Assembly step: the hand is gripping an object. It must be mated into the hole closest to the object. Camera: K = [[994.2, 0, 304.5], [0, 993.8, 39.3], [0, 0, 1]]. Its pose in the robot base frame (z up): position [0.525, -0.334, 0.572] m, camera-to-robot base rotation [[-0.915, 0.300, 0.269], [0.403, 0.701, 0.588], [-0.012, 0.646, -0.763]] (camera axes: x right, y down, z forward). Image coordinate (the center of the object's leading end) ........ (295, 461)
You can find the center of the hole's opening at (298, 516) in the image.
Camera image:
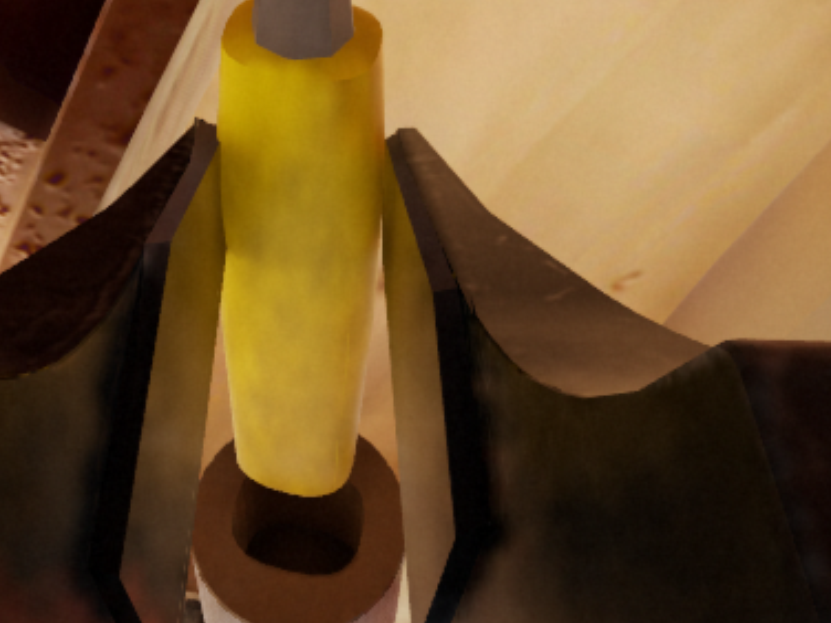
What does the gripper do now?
Shift the object 6.3 mm to the near side. Then push it straight in.
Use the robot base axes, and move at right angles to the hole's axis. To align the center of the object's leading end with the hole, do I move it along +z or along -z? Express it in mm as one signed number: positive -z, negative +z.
-6.3
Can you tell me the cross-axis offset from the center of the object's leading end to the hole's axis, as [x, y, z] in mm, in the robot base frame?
[-0.5, 0.2, 6.3]
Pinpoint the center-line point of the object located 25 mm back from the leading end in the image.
(296, 395)
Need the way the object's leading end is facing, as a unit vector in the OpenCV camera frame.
[-0.01, 0.76, 0.65]
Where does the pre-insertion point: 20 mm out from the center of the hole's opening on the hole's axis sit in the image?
(297, 467)
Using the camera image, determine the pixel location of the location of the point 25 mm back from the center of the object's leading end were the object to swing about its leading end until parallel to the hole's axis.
(294, 394)
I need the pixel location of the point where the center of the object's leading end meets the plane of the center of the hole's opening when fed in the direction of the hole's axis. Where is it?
(296, 485)
